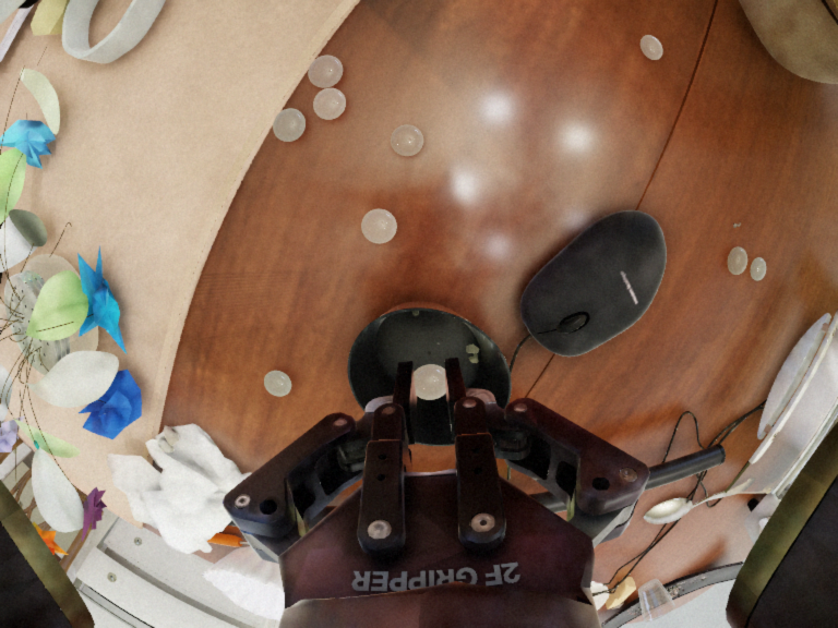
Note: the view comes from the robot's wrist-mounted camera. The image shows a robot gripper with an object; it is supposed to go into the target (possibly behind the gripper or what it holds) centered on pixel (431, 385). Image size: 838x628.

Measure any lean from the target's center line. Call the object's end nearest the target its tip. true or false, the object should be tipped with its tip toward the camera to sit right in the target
false
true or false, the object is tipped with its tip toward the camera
true
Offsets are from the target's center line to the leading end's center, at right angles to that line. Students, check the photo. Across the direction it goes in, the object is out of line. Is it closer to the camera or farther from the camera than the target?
Closer
